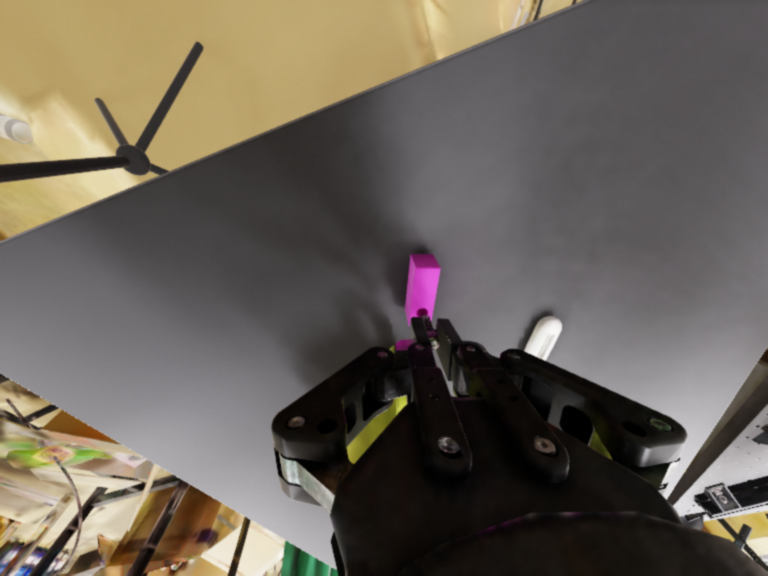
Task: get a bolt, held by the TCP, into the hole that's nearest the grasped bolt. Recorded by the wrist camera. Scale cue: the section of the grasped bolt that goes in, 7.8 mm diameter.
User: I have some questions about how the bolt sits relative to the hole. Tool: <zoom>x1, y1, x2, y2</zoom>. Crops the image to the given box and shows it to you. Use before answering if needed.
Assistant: <zoom>380, 270, 480, 370</zoom>
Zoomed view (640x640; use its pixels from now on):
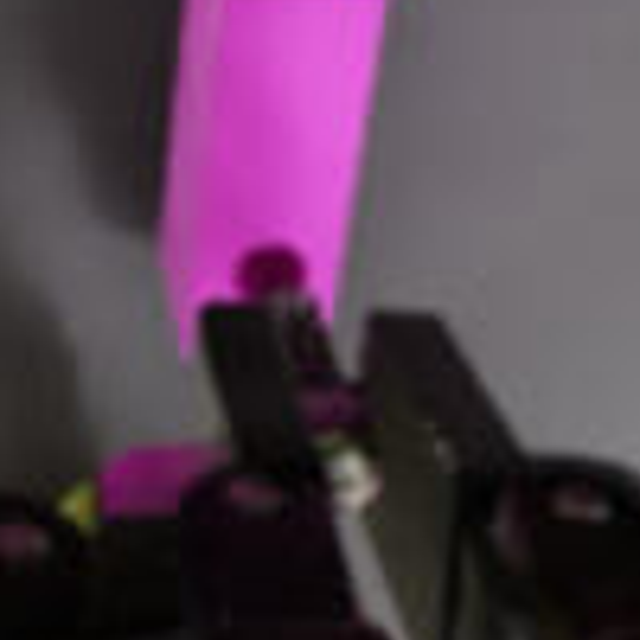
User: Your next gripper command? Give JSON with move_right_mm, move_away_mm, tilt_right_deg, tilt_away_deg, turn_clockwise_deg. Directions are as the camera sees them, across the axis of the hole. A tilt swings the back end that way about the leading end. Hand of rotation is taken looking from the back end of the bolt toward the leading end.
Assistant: {"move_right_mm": -0.1, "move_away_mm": -0.1, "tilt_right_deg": 2, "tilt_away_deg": -1, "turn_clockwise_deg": 0}
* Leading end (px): [284, 315]
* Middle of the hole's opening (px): [270, 274]
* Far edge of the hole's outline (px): [279, 303]
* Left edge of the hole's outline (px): [234, 285]
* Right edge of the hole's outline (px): [307, 263]
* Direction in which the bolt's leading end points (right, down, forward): [-0.04, -0.53, 0.85]
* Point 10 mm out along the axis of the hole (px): [288, 330]
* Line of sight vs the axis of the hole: 38°
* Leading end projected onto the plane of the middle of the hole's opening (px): [271, 275]
